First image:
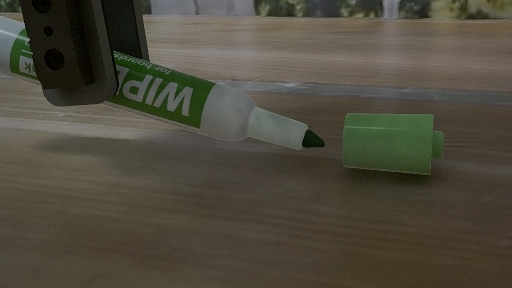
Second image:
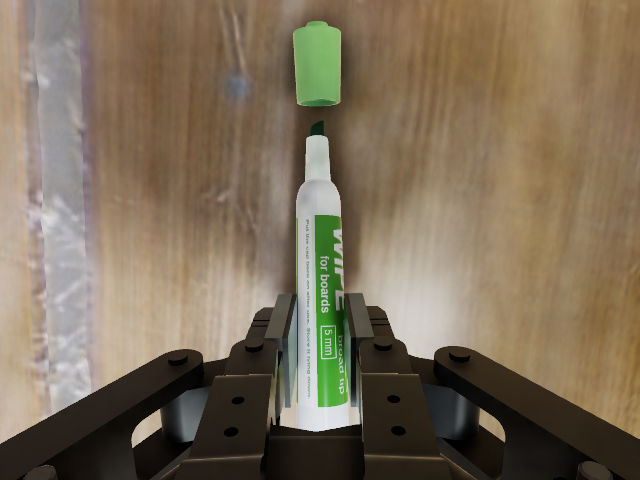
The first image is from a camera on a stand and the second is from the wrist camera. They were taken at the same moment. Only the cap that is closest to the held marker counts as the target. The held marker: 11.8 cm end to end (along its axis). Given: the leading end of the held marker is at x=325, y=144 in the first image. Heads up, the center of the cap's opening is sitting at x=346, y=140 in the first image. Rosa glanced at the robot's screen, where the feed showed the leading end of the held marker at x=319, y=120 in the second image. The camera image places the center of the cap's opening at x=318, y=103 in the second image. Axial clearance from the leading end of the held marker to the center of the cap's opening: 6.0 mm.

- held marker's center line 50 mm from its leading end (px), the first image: x=168, y=96
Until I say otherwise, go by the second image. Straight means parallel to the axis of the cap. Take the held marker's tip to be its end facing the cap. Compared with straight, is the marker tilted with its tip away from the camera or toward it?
It's tilted with its tip away from the camera.
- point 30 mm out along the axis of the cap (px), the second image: x=320, y=186
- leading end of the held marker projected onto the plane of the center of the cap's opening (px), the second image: x=318, y=103
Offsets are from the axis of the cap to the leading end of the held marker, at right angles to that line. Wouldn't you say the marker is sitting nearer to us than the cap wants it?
No
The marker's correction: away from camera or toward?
Toward the camera.
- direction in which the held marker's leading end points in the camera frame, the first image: [0.94, 0.29, -0.17]
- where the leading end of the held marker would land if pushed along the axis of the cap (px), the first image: x=345, y=145
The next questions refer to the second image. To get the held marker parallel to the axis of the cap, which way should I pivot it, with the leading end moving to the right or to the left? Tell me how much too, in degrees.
0°
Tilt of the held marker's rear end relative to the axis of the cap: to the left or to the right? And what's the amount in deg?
0°
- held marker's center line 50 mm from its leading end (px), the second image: x=321, y=256
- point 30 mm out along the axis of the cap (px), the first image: x=246, y=134
